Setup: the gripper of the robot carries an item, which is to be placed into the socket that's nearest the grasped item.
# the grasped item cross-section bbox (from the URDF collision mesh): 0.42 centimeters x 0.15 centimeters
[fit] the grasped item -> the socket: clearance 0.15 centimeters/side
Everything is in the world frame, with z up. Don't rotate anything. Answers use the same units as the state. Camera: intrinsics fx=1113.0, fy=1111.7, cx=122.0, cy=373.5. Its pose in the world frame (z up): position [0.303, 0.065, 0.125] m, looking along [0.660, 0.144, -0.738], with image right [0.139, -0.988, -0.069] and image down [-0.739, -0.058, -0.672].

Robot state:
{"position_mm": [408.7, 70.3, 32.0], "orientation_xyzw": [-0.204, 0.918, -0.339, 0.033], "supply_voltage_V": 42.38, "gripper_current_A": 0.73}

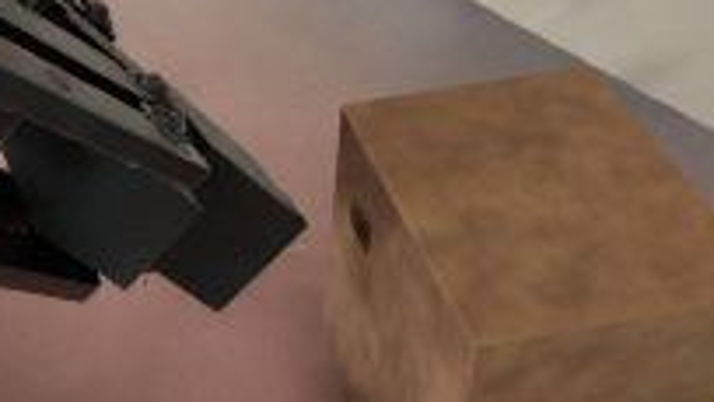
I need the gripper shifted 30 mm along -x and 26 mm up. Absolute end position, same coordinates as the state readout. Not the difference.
[378.7, 70.3, 58.0]

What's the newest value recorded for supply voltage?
42.38 V
